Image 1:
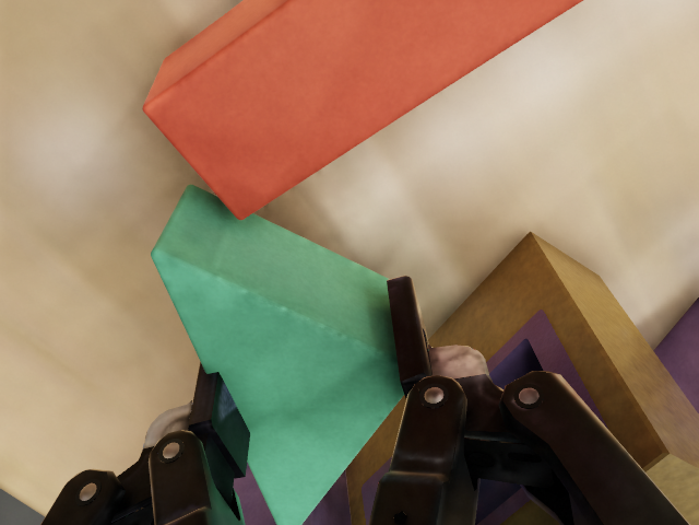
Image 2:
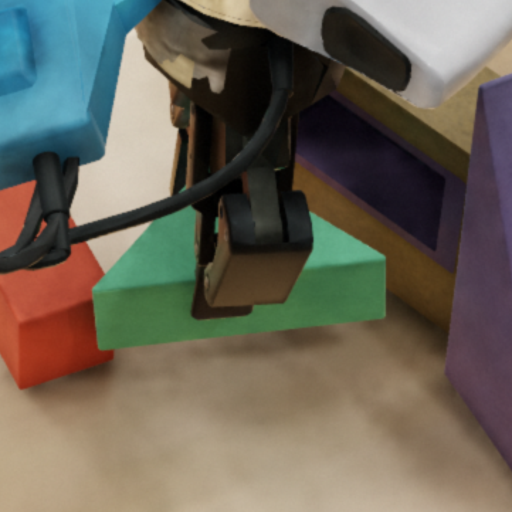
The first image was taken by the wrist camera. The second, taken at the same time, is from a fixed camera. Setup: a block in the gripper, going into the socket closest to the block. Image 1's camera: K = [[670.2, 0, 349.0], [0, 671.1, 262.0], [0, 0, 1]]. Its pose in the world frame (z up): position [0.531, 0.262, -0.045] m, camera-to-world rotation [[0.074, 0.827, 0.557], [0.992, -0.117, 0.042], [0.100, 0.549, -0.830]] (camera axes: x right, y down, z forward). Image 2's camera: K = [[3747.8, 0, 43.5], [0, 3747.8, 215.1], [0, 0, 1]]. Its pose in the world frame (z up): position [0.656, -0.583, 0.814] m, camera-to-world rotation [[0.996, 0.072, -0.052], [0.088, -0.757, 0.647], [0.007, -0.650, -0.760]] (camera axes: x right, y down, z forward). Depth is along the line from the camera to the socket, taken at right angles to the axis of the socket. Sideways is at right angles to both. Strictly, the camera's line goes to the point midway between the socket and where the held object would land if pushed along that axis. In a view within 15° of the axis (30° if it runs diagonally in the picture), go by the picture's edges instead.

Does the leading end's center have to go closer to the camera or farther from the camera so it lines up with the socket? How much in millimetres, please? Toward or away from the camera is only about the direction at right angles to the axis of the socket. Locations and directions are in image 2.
4 mm closer

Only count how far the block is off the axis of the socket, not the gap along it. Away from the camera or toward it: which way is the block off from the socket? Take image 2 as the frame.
away

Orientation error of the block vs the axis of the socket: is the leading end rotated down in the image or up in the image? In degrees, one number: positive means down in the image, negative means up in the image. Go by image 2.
-8.9

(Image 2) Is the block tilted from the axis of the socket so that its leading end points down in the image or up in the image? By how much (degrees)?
8.9 degrees up

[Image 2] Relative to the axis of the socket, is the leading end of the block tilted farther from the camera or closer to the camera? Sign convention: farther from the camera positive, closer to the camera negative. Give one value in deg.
-3.8

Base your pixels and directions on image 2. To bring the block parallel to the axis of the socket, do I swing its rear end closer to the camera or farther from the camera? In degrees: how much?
3.8 degrees closer
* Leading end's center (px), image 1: [351, 416]
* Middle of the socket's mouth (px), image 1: [461, 465]
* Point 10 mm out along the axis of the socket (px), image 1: [436, 454]
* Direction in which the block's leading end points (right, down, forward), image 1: [0.87, 0.43, 0.23]
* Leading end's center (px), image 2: [300, 234]
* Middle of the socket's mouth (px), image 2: [358, 156]
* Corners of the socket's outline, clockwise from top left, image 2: [281, 60], [446, 176], [435, 252], [274, 137]
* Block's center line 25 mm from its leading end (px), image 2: [257, 282]
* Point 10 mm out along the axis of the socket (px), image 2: [339, 171]
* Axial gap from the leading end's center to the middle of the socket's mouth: 36 mm
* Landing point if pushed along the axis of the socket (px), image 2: [368, 179]
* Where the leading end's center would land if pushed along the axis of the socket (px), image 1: [444, 456]
